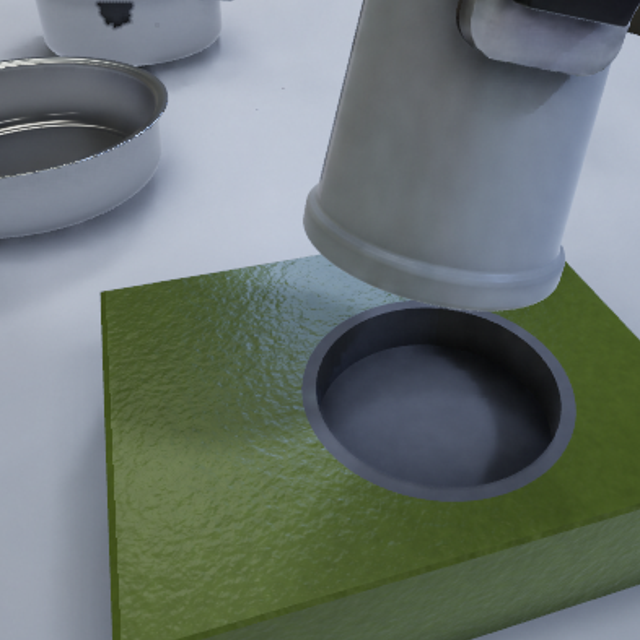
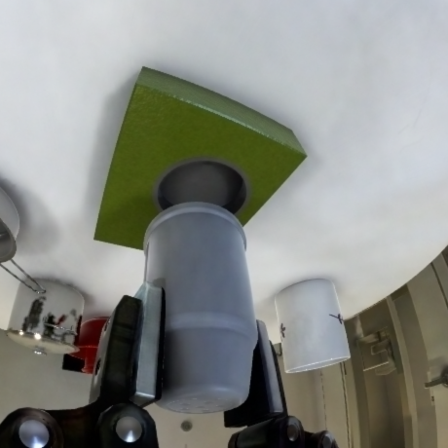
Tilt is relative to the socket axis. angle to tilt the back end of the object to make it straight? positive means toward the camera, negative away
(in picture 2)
-14°

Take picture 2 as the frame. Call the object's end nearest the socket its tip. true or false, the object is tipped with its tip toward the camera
false

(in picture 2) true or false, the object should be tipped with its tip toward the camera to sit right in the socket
true

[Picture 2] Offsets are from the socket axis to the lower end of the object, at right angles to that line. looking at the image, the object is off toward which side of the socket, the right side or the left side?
the left side

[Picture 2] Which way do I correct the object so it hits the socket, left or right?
right

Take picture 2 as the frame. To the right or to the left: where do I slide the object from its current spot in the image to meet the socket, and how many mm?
To the right, 5 mm
